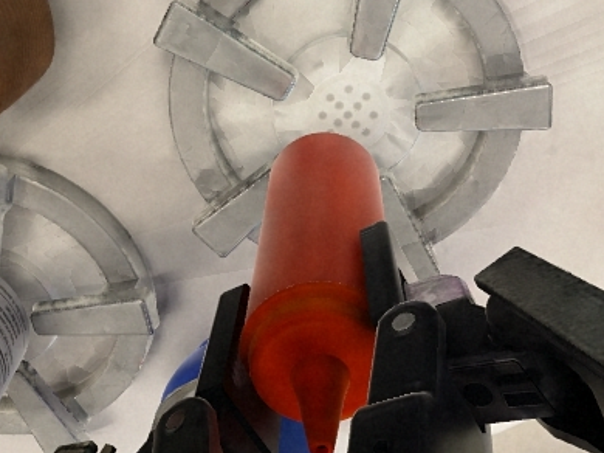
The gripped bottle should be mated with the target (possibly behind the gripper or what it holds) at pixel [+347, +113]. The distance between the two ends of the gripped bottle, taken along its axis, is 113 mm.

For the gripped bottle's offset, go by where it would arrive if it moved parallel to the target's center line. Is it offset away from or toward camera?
Away

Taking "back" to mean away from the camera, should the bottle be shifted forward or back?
forward

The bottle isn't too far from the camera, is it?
Yes, it is.

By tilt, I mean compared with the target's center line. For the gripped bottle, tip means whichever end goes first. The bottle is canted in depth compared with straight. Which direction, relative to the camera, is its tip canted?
Toward the camera

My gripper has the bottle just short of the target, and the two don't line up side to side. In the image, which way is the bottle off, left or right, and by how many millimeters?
Left, 8.3 mm

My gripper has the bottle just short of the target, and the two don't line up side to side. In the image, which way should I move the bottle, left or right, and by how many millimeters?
Right, 8.3 mm

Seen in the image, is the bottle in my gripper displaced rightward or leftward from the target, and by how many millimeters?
Leftward, 8.3 mm
